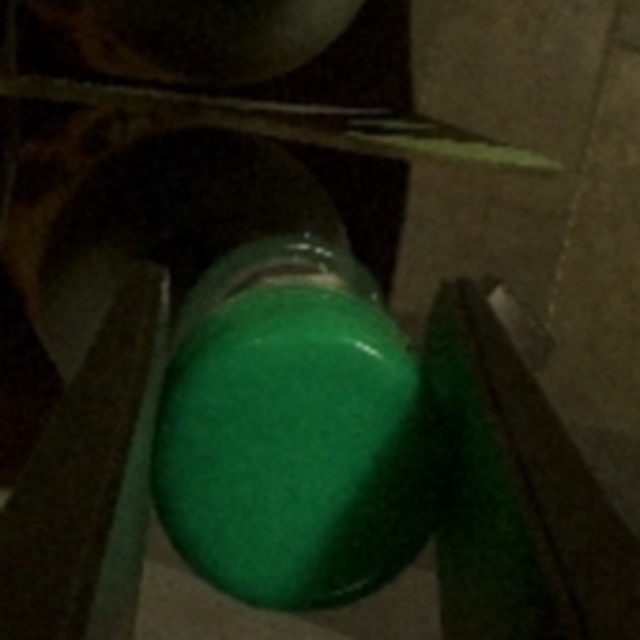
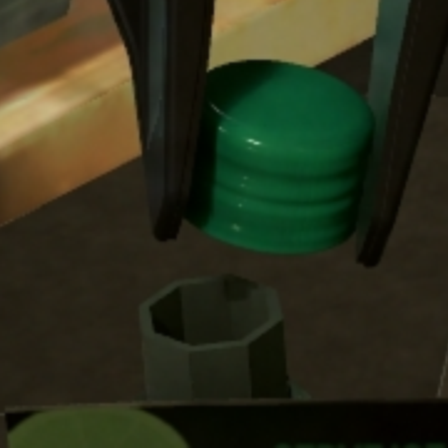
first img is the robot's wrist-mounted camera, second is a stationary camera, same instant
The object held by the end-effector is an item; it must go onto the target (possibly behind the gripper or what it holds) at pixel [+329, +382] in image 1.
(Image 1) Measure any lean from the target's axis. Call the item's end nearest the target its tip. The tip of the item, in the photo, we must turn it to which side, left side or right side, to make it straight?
left
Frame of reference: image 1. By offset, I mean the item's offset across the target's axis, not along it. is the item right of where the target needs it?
no
